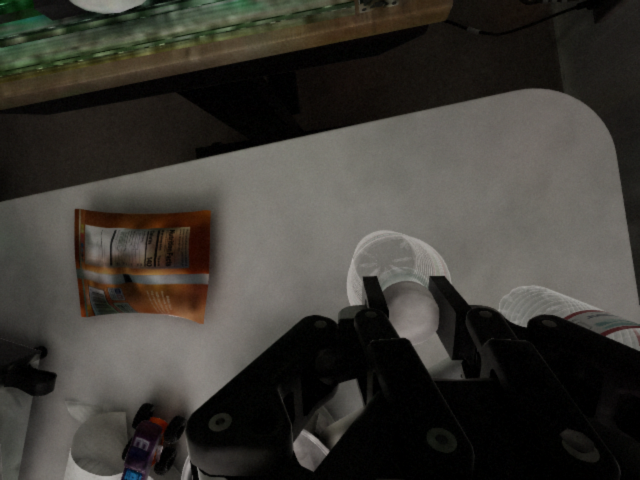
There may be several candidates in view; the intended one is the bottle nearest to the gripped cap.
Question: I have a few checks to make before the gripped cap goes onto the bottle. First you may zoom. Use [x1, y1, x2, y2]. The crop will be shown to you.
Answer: [340, 250, 470, 380]
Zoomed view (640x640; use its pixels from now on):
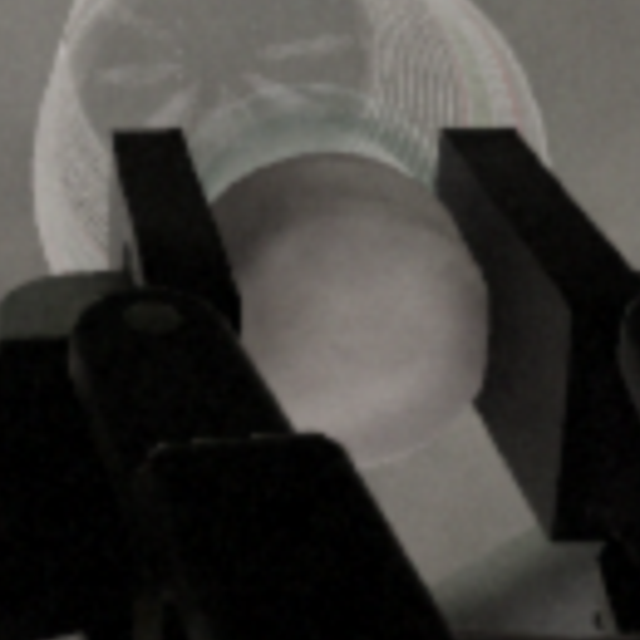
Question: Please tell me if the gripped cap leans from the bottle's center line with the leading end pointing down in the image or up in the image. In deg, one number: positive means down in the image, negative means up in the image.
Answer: -14
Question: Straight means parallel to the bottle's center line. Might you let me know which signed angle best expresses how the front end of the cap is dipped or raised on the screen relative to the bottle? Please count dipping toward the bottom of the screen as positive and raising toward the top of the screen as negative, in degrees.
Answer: -14°
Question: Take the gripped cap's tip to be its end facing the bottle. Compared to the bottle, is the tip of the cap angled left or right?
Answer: Left.
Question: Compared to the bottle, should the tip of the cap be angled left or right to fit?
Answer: Right.
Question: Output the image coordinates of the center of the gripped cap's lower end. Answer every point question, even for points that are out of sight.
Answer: x=320, y=284
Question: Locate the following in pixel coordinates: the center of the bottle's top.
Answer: x=318, y=246
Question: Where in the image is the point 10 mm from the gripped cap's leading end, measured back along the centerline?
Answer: x=342, y=339
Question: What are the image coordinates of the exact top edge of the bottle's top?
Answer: x=320, y=108
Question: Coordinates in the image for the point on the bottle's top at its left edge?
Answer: x=178, y=242
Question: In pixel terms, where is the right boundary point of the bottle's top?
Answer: x=461, y=250
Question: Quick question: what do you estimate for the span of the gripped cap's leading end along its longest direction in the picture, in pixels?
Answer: 293 px
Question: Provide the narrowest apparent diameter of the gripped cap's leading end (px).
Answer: 254 px
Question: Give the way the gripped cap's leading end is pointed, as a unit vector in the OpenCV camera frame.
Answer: [0.04, -0.30, 0.95]
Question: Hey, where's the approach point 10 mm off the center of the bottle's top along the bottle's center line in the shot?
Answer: x=331, y=270
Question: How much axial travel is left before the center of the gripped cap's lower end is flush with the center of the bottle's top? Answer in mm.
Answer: Hard to tell when looking along the axis: probably 1 to 20 mm. A side view would settle it.
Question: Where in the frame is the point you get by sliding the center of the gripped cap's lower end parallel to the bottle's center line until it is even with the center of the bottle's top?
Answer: x=304, y=252
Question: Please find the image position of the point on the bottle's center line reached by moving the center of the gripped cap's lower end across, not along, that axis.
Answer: x=335, y=277
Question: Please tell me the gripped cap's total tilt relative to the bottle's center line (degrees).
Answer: 15 degrees
